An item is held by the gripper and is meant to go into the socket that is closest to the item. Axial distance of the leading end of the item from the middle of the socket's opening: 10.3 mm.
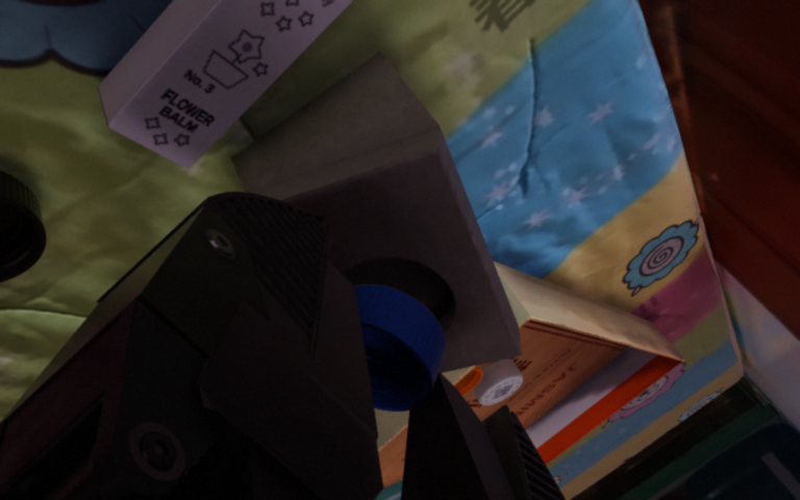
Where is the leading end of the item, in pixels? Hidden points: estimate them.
[389, 327]
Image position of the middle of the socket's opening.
[393, 306]
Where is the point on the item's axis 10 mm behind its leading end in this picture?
[375, 355]
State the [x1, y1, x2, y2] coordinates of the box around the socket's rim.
[332, 256, 455, 351]
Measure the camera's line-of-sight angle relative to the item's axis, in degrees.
52°
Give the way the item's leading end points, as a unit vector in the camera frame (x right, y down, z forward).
[0.34, -0.61, 0.71]
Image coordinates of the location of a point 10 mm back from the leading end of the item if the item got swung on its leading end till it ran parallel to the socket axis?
[385, 355]
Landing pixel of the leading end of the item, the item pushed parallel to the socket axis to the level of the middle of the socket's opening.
[393, 301]
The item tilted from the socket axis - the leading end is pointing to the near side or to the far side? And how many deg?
near side, 7°
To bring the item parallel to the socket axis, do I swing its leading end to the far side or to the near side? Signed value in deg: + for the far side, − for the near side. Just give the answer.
7
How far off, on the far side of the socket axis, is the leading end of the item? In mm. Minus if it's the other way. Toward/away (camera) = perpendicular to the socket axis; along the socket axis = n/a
-2.1
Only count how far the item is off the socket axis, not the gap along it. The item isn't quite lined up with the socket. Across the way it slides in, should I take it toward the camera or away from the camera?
away
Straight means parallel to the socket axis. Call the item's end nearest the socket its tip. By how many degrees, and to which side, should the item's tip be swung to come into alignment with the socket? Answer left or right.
14 degrees, left
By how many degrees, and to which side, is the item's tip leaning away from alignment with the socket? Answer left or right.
14 degrees, right
